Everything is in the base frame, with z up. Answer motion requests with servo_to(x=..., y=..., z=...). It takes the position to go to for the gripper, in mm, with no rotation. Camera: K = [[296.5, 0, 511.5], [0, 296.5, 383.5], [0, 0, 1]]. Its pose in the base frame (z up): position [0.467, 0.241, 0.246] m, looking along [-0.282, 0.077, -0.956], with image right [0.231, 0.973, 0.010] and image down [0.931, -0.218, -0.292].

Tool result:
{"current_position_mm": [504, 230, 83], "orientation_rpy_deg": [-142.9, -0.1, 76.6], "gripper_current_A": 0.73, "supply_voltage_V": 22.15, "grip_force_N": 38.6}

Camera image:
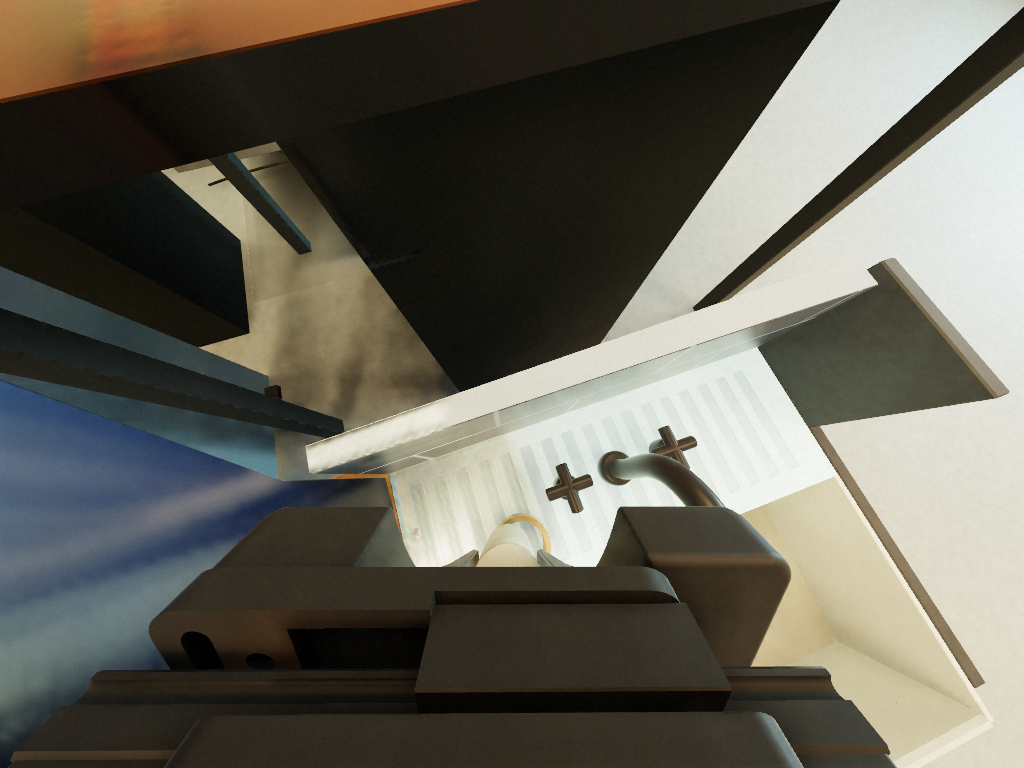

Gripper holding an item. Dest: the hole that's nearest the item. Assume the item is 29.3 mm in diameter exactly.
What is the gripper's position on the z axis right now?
83 mm
